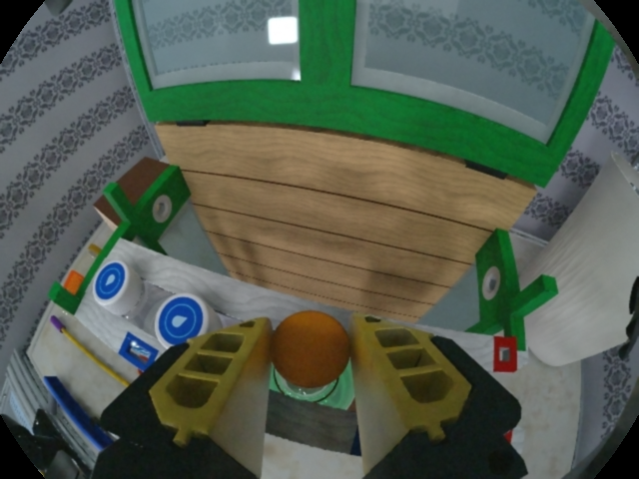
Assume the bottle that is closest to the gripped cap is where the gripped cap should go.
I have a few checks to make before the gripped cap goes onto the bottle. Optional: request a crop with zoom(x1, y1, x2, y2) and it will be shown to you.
zoom(230, 300, 370, 440)
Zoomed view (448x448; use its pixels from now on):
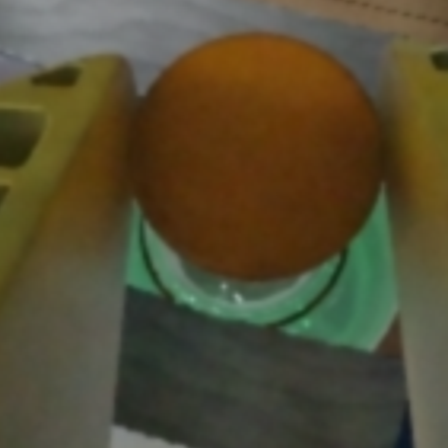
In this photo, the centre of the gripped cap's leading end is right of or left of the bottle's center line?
right
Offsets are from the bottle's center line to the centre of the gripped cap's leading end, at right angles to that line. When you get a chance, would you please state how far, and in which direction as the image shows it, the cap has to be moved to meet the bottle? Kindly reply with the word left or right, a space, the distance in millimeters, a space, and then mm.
left 2 mm
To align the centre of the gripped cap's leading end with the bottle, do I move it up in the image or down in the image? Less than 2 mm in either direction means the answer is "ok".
down
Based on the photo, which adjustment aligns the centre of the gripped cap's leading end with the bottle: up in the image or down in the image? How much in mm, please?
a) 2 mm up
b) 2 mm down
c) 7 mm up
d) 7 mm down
d
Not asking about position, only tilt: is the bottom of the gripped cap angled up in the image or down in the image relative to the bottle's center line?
up
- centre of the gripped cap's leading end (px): (257, 166)
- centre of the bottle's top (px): (239, 220)
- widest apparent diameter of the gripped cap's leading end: 237 px
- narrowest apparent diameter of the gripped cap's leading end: 227 px
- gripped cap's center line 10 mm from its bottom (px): (256, 155)
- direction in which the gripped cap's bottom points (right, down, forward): [-0.02, 0.55, 0.84]
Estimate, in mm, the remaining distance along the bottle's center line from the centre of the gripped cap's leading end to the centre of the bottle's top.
Unclear from nearly end-on: probably 0 to 11 mm. A side view would settle it.
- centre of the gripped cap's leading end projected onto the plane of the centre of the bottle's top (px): (258, 170)
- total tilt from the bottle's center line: 4°
